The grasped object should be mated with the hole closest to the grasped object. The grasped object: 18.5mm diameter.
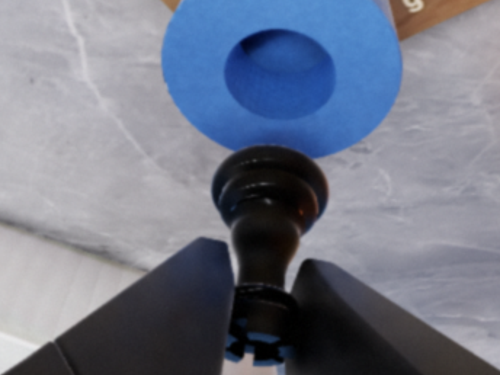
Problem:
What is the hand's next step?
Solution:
Swing the grasped object's tail end 3 deg to the far side, pivoting on its leading end. Move the grasped object 0.0033 m to the near side. Then guide it straight in.
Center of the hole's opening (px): (279, 77)
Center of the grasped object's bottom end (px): (270, 184)
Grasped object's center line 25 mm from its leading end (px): (256, 327)
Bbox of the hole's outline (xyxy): [224, 29, 336, 119]
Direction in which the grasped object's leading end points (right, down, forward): [0.07, -0.73, 0.68]
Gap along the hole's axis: 0.0243 m
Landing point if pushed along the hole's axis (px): (281, 91)
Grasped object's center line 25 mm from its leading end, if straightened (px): (253, 330)
